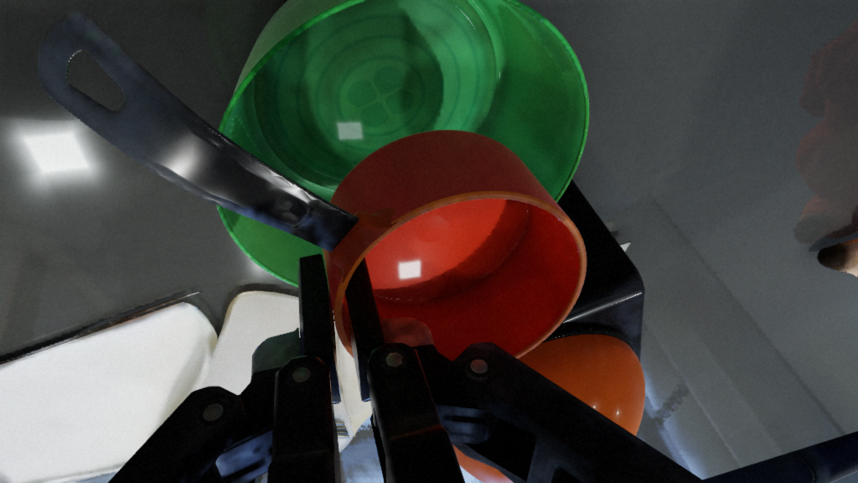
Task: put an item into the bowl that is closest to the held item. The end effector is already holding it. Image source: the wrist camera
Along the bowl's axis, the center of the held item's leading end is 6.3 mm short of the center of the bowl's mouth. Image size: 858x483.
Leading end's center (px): (425, 221)
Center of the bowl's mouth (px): (413, 177)
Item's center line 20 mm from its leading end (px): (442, 262)
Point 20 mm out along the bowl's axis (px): (431, 221)
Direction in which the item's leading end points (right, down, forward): [-0.26, -0.63, 0.73]
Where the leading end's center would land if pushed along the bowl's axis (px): (420, 208)
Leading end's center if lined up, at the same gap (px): (418, 190)
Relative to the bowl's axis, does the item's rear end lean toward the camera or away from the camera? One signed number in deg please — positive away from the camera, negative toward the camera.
-7
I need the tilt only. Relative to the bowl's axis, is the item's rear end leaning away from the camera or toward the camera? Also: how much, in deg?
7 degrees toward
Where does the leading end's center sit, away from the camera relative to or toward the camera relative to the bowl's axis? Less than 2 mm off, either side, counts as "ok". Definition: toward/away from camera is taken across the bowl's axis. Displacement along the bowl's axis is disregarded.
Away
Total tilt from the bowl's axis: 7 degrees
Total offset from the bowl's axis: 14.5 mm
